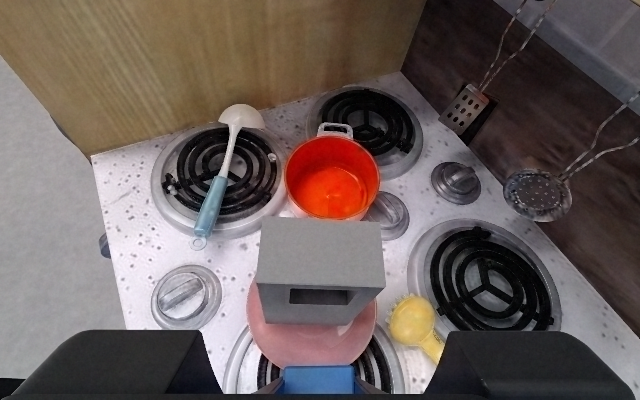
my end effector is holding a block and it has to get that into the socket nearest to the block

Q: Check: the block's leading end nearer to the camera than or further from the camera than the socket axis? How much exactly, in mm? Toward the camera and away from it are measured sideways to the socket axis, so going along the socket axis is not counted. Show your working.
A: Leading end at (321, 372), socket at (321, 297)
Gap along the axis ≈ 35.0 mm
Pushed straight in, it lands at (322, 295)
Its miss has a component of 1.8 px nearer to the camera
Scale that way ≈ 0.48 px/mm
Offset = 1.8 / 0.48 = 3.8 mm
So: 3.8 mm nearer

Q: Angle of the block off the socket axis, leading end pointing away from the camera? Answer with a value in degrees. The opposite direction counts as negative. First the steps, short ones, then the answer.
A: If it were straight, the block would be seen about 88° from end-on
It's seen about 78° from end-on
Its back end leans 88 - 78 = 10° nearer to the camera, so its leading end points further from the camera
So: 10

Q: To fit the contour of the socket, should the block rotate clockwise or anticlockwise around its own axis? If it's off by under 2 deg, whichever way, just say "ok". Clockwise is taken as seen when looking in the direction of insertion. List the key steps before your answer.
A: Across its leading end, its midline runs from (289, 373) to (354, 372)
Matched to the socket, that would run from (288, 371) to (354, 373)
So it's rolled about 12° anticlockwise
So: clockwise
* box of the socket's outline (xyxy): [289, 288, 358, 305]
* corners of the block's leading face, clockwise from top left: (283, 365), (353, 364), (355, 379), (294, 379)
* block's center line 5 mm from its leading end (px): (321, 385)
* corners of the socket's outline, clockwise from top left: (290, 288), (358, 290), (347, 305), (289, 303)
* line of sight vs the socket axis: 76 deg
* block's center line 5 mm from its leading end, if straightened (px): (321, 385)
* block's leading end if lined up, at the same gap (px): (321, 373)
